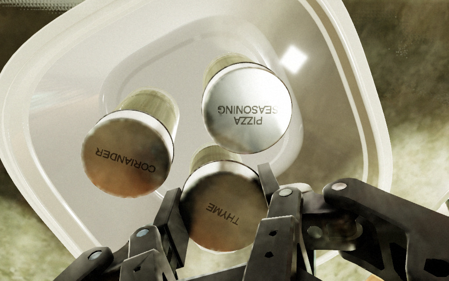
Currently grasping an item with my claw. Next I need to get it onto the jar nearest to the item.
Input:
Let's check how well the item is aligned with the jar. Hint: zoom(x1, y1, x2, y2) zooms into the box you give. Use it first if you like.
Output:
zoom(160, 71, 370, 281)
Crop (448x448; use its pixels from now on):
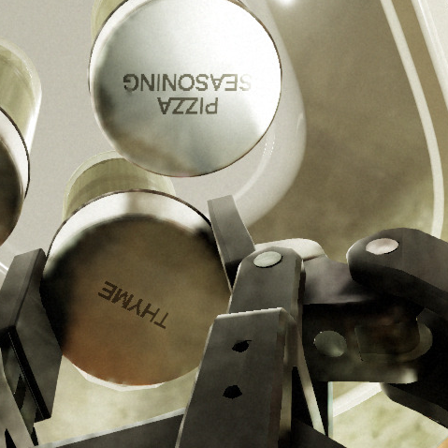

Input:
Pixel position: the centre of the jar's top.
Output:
[133, 333]

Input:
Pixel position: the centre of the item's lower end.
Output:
[137, 274]

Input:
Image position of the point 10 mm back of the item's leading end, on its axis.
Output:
[136, 295]

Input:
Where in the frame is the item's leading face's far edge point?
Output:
[146, 354]

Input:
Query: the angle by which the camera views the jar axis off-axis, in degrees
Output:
36°

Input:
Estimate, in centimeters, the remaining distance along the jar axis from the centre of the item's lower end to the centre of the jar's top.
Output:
0.53 cm

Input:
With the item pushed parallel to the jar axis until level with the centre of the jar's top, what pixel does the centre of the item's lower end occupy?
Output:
[135, 263]

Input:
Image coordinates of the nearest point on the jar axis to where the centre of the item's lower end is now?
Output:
[134, 345]

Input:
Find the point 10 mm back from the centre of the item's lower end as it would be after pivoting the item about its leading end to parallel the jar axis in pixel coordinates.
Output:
[140, 297]

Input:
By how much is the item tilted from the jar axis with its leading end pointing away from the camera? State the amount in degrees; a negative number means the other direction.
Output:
4

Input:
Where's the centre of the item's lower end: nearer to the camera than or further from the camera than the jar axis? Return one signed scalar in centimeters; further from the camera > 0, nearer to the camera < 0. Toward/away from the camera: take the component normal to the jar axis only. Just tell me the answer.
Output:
-2.06
